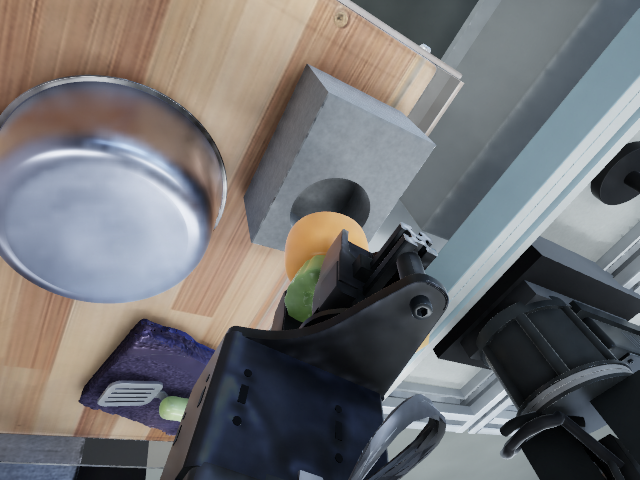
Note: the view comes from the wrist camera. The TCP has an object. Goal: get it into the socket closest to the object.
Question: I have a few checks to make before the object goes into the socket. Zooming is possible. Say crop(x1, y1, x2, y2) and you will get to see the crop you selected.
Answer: crop(200, 120, 400, 320)
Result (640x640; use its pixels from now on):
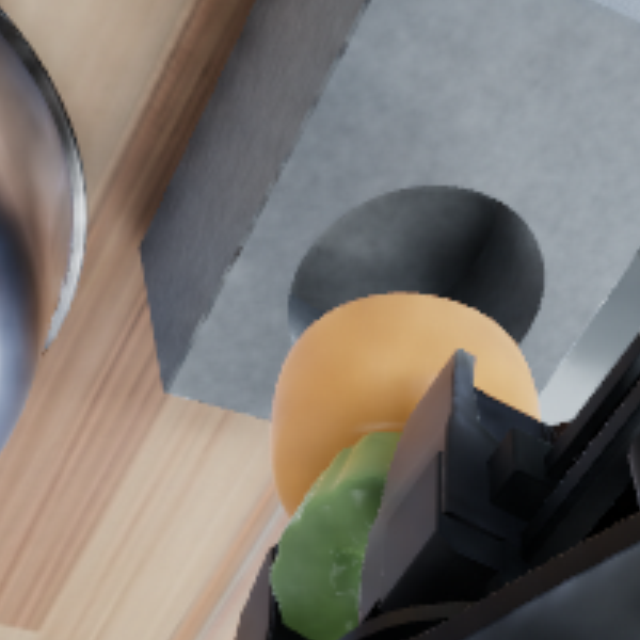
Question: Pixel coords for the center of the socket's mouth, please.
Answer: [418, 300]
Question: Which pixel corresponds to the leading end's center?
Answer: [405, 400]
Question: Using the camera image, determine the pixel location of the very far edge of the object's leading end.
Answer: [443, 498]
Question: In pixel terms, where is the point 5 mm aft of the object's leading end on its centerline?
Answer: [405, 418]
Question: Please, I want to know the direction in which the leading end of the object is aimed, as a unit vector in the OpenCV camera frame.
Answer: [0.01, -0.52, 0.85]
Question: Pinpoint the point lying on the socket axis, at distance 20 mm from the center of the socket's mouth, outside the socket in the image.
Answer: [451, 372]
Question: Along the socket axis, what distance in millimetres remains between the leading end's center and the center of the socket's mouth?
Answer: 28 mm
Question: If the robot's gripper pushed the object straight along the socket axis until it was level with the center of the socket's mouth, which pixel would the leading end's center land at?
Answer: [364, 295]
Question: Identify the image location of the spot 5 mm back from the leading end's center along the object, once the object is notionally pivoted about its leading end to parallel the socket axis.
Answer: [413, 421]
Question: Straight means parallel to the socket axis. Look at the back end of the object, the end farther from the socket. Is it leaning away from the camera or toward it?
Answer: Toward it
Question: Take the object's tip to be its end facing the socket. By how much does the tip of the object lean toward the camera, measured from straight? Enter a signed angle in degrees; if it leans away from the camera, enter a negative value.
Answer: -10.8°
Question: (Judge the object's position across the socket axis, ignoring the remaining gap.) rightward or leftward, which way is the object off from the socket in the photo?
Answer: leftward
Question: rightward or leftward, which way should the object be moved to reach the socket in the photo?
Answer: rightward
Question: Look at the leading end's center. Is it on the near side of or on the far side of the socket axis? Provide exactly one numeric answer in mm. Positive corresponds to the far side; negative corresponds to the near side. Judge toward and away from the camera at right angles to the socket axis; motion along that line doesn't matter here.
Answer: -5
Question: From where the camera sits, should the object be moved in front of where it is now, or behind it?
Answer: behind
